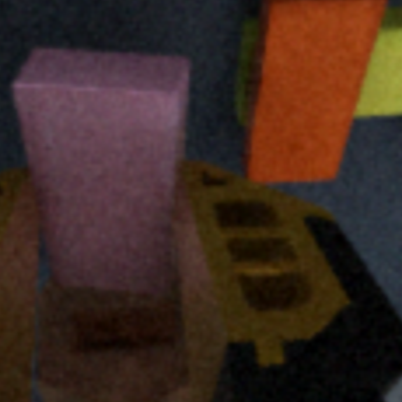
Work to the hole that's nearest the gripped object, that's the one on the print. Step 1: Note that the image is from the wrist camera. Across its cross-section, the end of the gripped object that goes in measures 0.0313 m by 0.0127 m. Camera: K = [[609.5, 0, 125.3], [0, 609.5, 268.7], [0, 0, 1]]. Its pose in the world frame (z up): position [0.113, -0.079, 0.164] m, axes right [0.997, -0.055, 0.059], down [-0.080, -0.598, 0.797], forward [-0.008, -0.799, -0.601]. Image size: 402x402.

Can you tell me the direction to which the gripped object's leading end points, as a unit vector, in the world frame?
[-0.03, -1.00, 0.01]
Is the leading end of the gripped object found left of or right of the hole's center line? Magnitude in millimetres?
left, 0.3 mm
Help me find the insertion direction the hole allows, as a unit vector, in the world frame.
[0.00, -1.00, 0.00]
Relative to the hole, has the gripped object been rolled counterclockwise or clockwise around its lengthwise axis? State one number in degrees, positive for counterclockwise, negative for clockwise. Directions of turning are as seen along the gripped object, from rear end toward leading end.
-11.9
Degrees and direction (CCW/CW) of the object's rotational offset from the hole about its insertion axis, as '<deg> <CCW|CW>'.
11.9 CW
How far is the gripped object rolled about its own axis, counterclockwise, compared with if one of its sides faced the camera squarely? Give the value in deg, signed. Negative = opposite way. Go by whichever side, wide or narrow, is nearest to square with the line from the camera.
-12.3
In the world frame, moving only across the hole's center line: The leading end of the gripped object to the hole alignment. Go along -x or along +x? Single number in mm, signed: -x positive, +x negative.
-0.3
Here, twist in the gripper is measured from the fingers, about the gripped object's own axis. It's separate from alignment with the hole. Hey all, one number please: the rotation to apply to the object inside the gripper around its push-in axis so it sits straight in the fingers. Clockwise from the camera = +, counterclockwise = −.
-9.4°
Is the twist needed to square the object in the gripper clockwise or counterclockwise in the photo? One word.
counterclockwise
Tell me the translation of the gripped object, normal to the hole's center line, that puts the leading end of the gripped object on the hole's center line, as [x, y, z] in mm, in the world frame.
[0.3, 0.0, 0.4]
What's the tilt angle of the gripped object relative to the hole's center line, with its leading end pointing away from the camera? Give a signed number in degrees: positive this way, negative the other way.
-0.8
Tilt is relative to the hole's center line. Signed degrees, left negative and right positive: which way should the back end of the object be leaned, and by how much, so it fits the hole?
-1.8°
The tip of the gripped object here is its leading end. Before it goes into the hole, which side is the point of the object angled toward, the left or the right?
It's angled toward the left.
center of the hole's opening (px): (123, 328)
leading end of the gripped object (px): (115, 274)
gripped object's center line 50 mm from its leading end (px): (106, 122)
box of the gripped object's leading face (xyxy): [53, 250, 176, 299]
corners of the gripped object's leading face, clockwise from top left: (64, 250), (176, 262), (171, 299), (53, 286)
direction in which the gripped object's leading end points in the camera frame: [0.03, 0.61, 0.79]
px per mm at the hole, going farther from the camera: 2.9
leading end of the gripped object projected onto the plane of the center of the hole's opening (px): (122, 327)
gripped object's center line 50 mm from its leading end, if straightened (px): (99, 125)
